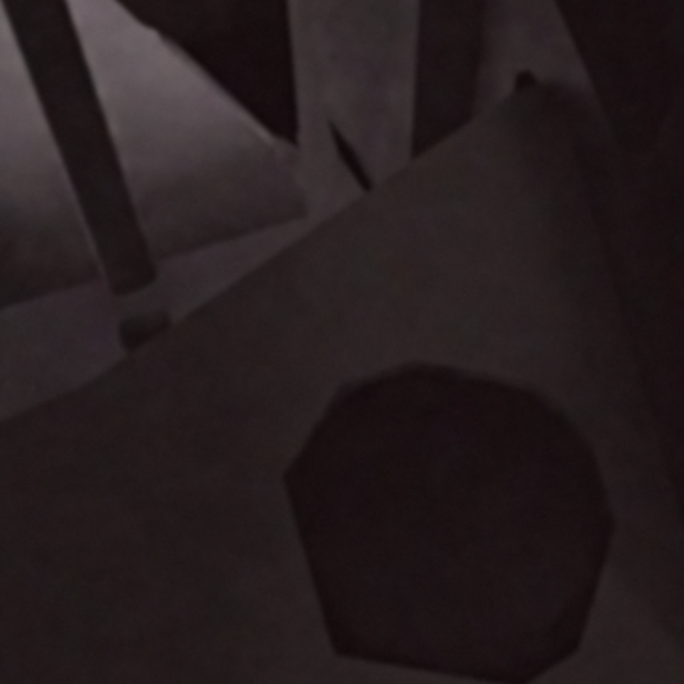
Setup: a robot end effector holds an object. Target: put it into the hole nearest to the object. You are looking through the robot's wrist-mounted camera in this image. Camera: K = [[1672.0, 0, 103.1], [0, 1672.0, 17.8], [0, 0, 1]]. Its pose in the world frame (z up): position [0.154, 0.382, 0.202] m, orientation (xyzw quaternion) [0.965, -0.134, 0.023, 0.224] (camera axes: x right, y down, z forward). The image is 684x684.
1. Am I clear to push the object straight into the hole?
Not yet. Twist the object 6° clockwise, as seen from its tail end. Then slide it straight in.

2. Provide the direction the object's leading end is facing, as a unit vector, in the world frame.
[0.00, -0.91, -0.41]

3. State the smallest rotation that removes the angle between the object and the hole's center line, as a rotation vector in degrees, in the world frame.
[-1, 0, 0]

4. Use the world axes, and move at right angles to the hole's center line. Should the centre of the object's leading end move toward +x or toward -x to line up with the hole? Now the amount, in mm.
0 mm

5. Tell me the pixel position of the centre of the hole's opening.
(147, 336)

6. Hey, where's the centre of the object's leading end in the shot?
(130, 276)

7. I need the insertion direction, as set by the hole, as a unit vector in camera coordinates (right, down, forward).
[0.19, 0.62, 0.76]

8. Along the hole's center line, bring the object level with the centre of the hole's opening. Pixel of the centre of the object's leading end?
(151, 335)

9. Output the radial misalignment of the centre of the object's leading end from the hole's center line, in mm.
0 mm
